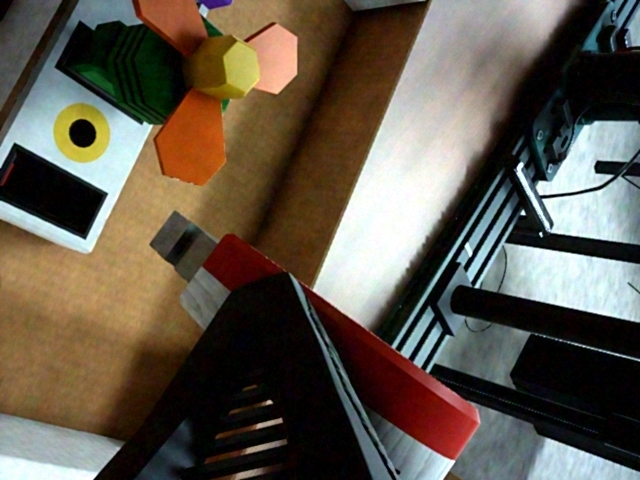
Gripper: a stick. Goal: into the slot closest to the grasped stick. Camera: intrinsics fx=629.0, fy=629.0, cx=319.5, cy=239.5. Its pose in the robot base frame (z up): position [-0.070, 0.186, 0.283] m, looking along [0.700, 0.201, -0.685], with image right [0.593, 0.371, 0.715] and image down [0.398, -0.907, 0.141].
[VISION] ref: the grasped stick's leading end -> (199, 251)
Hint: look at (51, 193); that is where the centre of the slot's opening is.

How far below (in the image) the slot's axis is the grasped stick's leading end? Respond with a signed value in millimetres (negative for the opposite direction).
+7.7
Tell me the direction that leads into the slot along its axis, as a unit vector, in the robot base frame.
[0.00, 0.00, -1.00]
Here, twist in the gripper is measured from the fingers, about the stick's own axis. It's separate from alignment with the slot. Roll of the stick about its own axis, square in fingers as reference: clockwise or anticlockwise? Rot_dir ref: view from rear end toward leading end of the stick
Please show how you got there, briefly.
Across its leading end, its midline runs from (187, 267) to (210, 235)
Square in the fingers, that would run from (184, 265) to (213, 237)
So it's rolled about 12° anticlockwise
Final answer: anticlockwise
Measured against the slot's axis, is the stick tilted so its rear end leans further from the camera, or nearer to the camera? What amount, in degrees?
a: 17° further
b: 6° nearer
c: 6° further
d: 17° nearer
b
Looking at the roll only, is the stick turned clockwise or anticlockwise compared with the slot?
clockwise
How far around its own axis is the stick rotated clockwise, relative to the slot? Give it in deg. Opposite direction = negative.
+4
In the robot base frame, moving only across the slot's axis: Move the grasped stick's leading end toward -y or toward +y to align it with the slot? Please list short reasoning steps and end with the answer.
Move toward the bottom of the picture ≈ -7.7 mm, along [0.22, -0.98, 0.00]
Move further from the camera ≈ -12.8 mm, along [0.98, 0.22, 0.00]
y: -7.7 × -0.98 + -12.8 × 0.22 = 4.7 mm
Final answer: +y
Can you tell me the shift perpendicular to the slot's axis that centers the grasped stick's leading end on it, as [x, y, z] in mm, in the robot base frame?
[-14.1, 4.7, 0.0]
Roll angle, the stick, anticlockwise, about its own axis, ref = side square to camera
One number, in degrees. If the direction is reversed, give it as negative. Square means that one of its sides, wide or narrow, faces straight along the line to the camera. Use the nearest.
+6
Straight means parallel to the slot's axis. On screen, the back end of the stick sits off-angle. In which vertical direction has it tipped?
Down
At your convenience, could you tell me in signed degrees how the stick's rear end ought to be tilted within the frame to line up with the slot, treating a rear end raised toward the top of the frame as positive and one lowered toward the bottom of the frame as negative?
+14°
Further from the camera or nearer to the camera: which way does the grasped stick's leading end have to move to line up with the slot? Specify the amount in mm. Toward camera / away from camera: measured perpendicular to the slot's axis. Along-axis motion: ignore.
12.8 mm nearer
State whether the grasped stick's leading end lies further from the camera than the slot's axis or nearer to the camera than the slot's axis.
further
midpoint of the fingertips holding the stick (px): (314, 346)
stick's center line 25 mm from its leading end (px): (236, 282)
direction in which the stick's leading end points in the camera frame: [-0.57, -0.34, 0.75]
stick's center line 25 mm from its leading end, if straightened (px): (249, 264)
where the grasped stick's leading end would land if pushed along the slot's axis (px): (77, 219)
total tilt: 15°
